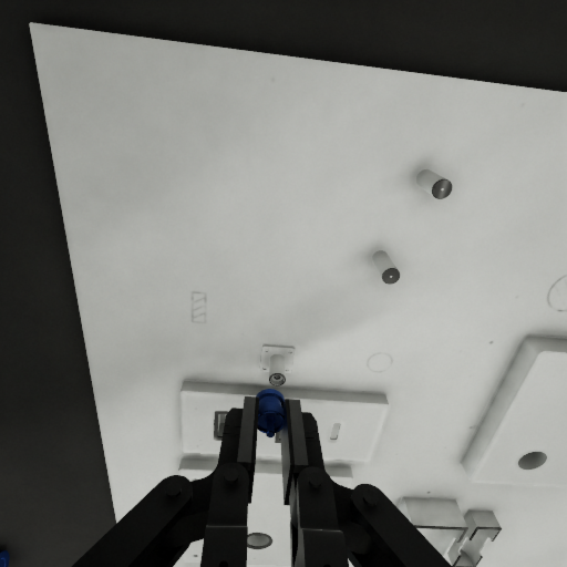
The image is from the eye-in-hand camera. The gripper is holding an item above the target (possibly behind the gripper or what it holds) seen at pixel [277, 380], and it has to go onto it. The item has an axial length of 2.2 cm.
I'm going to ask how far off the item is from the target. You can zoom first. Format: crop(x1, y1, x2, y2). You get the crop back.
crop(190, 350, 310, 470)
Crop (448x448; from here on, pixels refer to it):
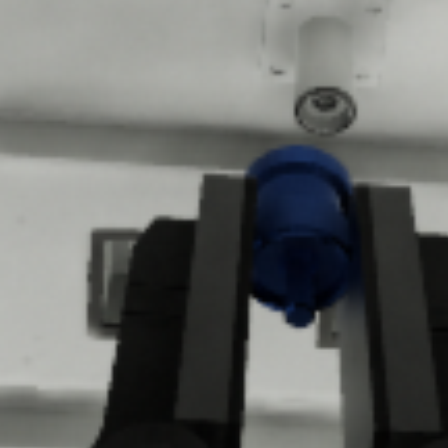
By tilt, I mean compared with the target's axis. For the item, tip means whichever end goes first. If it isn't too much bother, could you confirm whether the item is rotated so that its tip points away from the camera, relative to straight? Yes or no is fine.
Yes
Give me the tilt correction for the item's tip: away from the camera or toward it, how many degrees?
Toward the camera, 7°
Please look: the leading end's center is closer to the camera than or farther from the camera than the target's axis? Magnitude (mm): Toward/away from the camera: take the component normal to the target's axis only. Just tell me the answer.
3.2 mm farther
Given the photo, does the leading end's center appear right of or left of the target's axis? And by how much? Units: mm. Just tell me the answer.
3.8 mm left
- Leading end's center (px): (296, 189)
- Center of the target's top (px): (325, 113)
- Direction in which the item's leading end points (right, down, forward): [-0.04, -0.36, 0.93]
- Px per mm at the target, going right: 7.4
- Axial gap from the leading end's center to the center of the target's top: 10.4 mm
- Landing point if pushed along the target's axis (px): (297, 131)
